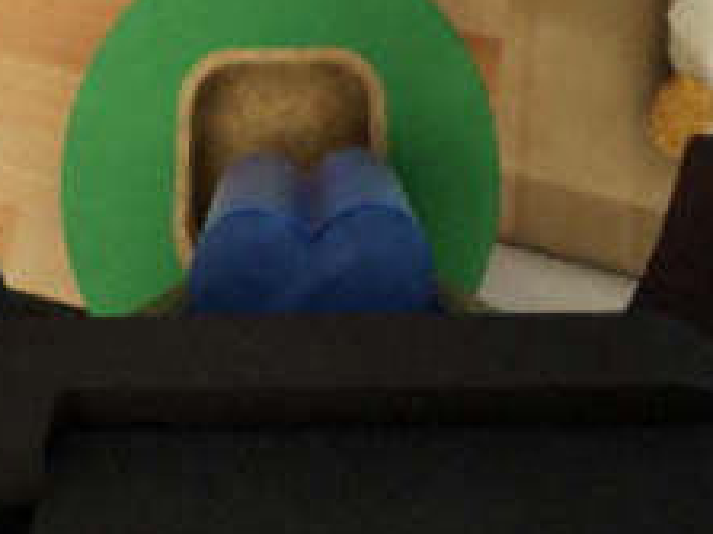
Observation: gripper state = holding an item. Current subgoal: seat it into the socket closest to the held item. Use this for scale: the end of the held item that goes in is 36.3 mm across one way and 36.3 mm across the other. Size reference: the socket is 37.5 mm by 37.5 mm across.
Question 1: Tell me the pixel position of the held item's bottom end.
(309, 256)
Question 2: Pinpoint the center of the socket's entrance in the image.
(281, 163)
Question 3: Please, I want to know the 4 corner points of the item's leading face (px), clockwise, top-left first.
(214, 152), (398, 145), (411, 369), (212, 378)
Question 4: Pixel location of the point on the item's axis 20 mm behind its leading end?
(311, 299)
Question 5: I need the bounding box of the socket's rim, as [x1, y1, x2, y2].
[184, 59, 378, 275]
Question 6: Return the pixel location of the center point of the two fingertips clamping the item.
(305, 296)
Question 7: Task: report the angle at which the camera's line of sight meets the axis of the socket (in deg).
12°
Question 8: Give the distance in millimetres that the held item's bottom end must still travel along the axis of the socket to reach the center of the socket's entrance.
Can't tell exactly from nearly end-on: roughly 0 to 18 mm. A side view would settle it.
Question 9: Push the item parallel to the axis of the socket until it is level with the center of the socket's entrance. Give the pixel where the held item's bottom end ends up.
(309, 249)
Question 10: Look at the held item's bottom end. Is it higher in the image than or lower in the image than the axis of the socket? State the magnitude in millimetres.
Lower, 15 mm
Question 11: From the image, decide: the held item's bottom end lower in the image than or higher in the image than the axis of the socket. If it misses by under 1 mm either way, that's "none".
Lower
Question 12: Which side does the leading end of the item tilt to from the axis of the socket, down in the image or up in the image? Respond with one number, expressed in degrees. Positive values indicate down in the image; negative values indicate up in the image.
0
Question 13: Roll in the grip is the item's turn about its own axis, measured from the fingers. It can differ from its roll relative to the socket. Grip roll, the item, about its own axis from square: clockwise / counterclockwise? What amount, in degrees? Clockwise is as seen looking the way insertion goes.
Counterclockwise, 2°
